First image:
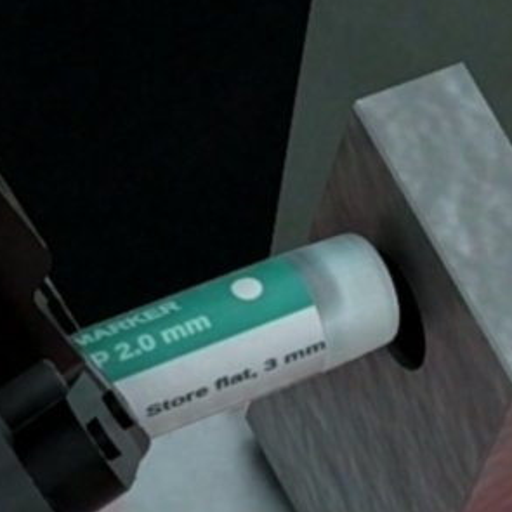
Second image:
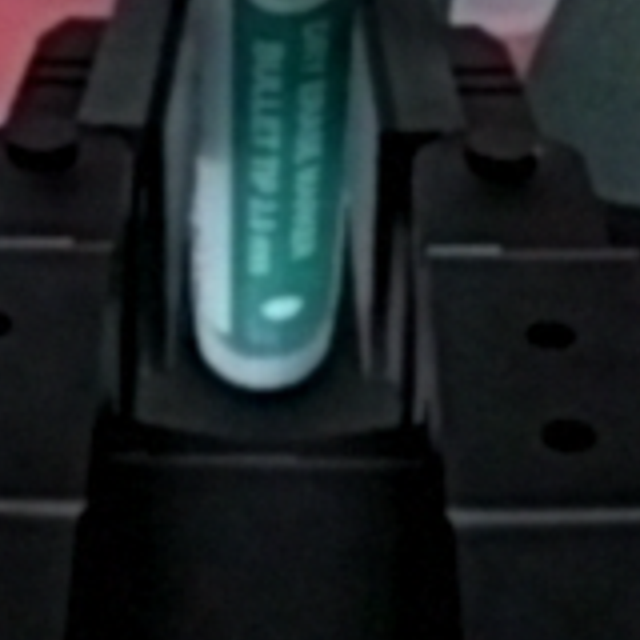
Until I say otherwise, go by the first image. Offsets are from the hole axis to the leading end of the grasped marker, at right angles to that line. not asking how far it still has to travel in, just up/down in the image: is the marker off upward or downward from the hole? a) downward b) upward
b
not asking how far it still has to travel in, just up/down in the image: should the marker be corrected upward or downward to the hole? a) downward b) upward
a
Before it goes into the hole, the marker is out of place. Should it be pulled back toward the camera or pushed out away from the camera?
Pushed out
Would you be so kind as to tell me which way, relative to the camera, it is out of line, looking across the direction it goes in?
Toward the camera
